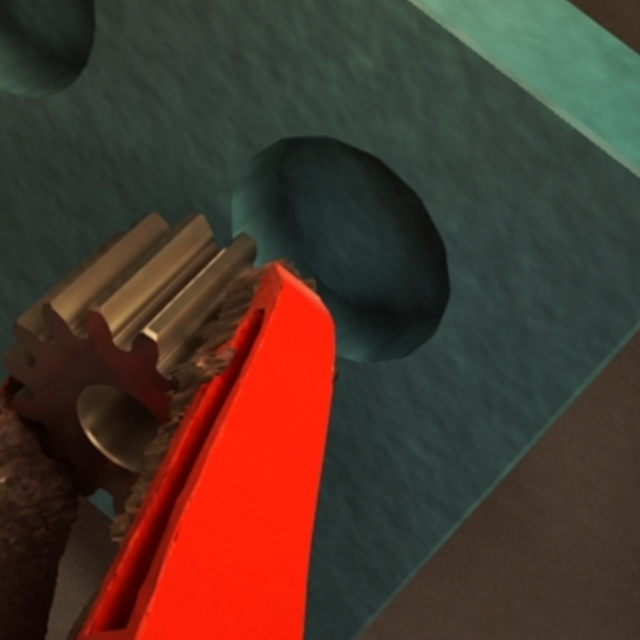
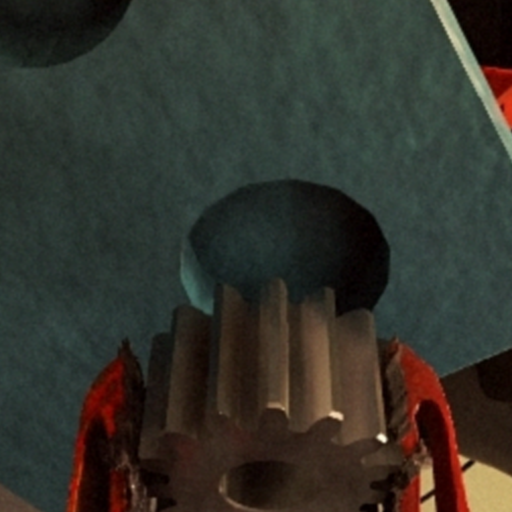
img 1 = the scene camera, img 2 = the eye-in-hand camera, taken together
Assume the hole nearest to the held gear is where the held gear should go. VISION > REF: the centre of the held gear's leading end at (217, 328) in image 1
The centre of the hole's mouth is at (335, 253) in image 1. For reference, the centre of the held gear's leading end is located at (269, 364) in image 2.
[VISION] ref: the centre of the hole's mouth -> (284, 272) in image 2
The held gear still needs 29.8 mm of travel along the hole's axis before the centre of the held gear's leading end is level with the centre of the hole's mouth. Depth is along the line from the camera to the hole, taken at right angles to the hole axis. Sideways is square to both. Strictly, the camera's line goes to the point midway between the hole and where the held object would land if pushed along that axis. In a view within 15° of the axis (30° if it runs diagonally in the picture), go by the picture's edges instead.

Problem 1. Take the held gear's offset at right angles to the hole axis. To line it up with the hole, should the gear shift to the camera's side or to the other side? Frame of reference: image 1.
the camera's side
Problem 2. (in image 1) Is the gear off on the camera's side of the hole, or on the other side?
the other side
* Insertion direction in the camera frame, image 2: [0.05, -0.73, 0.68]
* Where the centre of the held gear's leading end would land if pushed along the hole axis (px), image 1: (317, 242)
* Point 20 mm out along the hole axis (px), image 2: (284, 338)
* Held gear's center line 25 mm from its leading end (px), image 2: (269, 486)
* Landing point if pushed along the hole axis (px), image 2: (271, 261)
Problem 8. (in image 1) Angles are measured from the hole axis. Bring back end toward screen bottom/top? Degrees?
Toward screen top, 5°
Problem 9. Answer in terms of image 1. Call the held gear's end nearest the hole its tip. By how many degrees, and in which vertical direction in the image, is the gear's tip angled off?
5° up
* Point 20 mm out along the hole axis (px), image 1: (271, 310)
